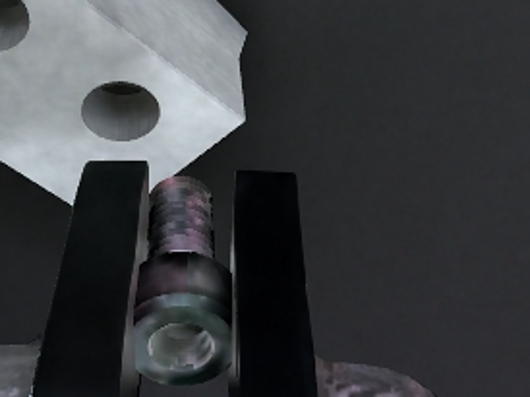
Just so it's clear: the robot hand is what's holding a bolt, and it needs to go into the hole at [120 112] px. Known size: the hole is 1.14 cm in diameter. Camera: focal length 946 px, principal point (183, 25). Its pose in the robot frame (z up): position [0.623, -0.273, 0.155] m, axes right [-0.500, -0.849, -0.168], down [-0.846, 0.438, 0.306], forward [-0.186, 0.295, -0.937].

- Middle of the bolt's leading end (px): (180, 201)
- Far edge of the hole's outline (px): (120, 141)
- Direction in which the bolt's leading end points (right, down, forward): [-0.01, -0.46, 0.89]
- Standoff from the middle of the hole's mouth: 21.8 mm
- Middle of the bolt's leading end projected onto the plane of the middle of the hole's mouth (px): (177, 89)
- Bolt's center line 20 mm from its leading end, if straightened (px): (183, 339)
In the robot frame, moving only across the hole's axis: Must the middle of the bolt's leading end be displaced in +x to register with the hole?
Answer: Yes
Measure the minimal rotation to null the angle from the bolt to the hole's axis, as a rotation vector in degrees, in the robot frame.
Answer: [-3, -7, -1]
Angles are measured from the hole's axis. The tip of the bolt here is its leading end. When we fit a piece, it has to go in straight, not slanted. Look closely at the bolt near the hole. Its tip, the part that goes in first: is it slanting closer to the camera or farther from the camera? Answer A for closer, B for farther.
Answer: B
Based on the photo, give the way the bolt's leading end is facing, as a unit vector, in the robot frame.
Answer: [0.23, 0.06, -0.97]
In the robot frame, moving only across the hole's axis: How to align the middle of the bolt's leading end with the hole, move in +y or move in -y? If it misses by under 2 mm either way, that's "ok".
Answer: +y
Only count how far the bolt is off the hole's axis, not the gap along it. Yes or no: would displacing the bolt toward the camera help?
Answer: No
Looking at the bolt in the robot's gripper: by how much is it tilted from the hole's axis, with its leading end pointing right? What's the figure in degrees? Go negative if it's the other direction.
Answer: 1
